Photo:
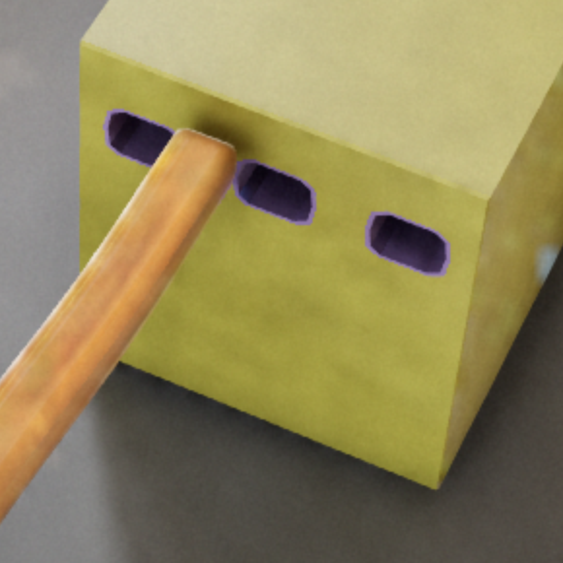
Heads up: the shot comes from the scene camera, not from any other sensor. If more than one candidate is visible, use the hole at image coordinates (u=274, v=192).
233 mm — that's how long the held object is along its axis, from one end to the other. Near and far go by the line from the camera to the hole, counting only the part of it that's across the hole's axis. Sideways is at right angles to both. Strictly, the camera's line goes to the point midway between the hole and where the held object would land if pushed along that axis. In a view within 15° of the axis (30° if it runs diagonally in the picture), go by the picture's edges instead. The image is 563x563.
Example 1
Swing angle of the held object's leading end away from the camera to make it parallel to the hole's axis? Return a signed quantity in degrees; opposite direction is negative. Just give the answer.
-6
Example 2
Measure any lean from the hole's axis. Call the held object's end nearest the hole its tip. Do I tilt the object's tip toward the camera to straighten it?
Yes.
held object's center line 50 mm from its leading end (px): (37, 403)
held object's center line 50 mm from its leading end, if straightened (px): (31, 427)
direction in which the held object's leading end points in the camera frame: [0.38, -0.62, 0.69]
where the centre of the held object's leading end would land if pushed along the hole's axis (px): (217, 137)
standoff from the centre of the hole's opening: 3 mm
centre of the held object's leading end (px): (208, 149)
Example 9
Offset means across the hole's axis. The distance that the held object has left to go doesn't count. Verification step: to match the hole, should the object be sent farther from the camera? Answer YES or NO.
YES
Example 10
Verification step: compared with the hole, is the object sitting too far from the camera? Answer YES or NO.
NO
